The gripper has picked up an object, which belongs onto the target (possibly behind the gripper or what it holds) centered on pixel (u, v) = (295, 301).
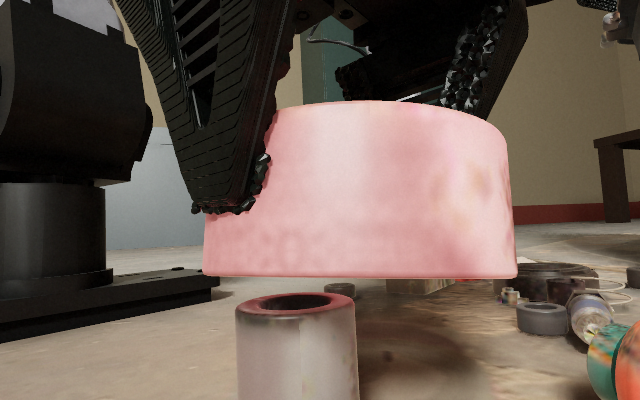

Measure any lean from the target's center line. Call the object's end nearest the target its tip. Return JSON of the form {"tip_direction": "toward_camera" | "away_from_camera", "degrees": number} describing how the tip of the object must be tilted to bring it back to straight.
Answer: {"tip_direction": "away_from_camera", "degrees": 6.6}
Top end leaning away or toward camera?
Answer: away
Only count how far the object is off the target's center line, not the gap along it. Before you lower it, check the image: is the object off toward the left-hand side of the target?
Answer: No
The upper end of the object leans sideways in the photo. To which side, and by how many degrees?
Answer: Right, 3.3°
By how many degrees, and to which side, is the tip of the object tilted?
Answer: 3.3° to the left
